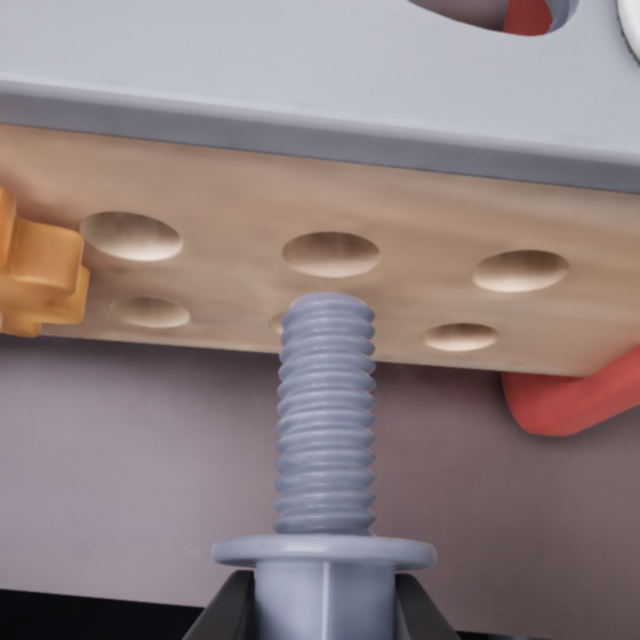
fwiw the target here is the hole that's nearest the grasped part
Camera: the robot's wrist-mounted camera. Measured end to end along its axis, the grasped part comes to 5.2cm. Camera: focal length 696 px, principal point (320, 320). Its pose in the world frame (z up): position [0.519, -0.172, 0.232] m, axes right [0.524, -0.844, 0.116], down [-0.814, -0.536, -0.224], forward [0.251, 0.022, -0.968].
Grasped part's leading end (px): (330, 306)
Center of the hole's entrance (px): (331, 255)
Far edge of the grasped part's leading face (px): (330, 322)
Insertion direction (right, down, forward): [0.03, -0.92, 0.38]
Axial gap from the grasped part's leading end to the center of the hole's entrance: 11 mm
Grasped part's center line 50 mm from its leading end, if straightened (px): (320, 628)
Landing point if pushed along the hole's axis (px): (332, 251)
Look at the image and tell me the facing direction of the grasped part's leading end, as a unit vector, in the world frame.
[0.86, 0.49, -0.16]
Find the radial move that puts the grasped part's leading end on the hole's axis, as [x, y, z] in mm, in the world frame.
[-0.3, -0.1, -1.7]
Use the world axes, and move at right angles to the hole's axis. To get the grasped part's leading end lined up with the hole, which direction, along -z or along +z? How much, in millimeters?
-z, 2 mm
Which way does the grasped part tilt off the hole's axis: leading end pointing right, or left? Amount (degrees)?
Left, 1 degree
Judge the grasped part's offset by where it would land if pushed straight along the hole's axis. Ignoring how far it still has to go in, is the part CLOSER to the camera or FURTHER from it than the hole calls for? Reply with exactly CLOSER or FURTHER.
CLOSER
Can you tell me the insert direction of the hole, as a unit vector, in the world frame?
[0.87, 0.47, -0.16]
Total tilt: 1 degree
